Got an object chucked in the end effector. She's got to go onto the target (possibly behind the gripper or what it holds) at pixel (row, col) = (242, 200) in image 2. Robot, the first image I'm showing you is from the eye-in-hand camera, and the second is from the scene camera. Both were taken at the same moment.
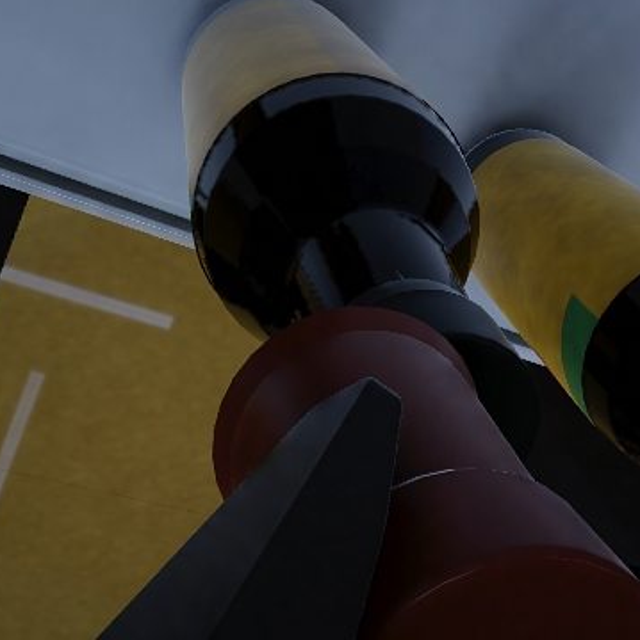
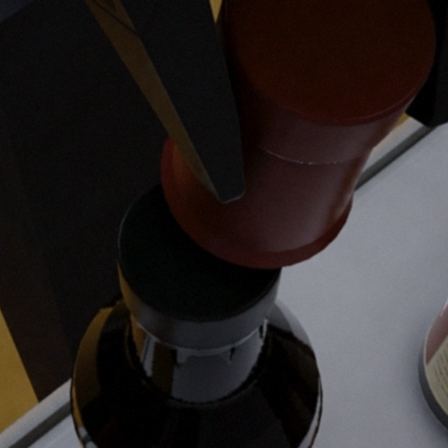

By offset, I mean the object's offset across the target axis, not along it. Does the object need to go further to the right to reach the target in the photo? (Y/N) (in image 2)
N
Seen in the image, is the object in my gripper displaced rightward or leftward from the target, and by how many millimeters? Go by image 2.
Rightward, 10.4 mm
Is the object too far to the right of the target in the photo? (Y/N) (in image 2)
Y
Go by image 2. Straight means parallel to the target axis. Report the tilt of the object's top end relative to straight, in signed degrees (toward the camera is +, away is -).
+6°
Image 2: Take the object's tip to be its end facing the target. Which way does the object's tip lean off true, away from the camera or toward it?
Away
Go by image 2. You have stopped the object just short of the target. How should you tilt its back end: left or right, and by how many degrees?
Left, 8°
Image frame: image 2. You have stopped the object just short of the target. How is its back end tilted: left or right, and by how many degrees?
Right, 8°
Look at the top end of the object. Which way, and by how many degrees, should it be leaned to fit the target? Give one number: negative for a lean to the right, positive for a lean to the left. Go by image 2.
+8°
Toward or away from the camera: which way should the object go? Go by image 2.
Toward the camera
